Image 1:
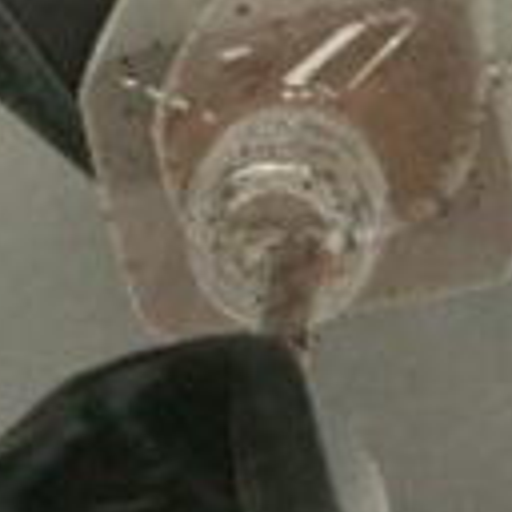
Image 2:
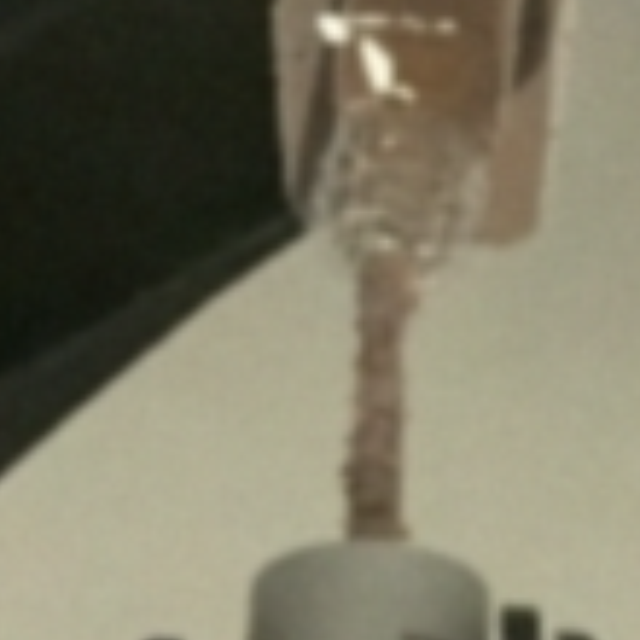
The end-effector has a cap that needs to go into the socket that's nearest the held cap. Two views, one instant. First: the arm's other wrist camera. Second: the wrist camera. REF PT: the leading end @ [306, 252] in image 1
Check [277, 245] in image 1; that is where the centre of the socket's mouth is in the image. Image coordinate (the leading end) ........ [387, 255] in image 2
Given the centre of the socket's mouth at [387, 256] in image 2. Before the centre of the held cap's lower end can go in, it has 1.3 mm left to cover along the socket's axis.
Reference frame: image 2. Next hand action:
Tilt the cap's back end 6° left, pivoting on its leading end. Shift the cap 1.9 mm away from the camera. Then guide it straight in.
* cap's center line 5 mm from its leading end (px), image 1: [296, 298]
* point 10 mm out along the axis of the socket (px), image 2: [366, 379]
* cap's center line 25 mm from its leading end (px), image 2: [372, 591]
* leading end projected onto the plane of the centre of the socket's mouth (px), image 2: [390, 240]
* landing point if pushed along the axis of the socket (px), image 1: [309, 242]
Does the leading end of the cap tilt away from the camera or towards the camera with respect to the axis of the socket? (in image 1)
towards
